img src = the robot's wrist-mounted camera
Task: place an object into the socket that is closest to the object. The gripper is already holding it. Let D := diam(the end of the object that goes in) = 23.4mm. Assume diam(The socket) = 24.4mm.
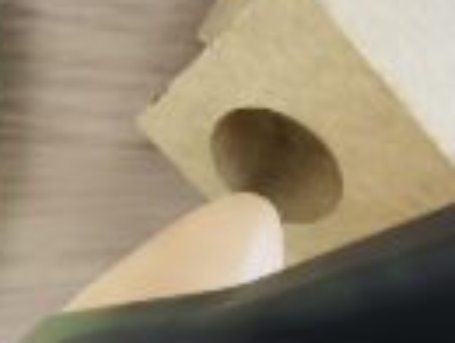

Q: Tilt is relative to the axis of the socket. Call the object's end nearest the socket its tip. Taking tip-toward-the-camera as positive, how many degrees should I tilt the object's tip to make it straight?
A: -9 degrees
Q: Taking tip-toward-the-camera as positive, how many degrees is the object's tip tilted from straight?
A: 9 degrees
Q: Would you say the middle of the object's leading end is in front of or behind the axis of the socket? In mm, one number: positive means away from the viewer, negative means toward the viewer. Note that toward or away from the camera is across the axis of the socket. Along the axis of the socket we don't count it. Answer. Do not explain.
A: -5.3
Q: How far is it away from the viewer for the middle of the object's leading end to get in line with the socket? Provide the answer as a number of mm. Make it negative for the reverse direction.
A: 5.3
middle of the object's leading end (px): (260, 200)
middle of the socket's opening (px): (273, 170)
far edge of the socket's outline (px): (246, 206)
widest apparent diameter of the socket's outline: 147 px
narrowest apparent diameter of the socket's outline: 99 px
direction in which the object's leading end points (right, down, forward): [0.49, -0.77, 0.41]
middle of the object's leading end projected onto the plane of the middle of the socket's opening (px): (292, 156)
